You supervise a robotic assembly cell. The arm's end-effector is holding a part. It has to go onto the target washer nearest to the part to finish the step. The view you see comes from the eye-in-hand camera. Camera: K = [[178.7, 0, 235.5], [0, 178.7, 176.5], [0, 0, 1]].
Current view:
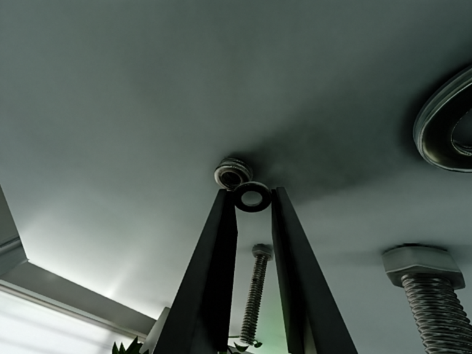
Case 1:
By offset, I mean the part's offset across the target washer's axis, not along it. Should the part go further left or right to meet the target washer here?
left
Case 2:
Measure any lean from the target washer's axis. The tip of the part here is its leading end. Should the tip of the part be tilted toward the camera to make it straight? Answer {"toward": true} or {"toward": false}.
{"toward": true}
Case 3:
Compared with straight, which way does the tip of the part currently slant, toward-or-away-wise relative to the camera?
Away from the camera
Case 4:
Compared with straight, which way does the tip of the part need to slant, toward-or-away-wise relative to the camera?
Toward the camera
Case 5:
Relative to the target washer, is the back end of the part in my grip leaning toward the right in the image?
Yes
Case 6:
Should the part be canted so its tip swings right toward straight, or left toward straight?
Right
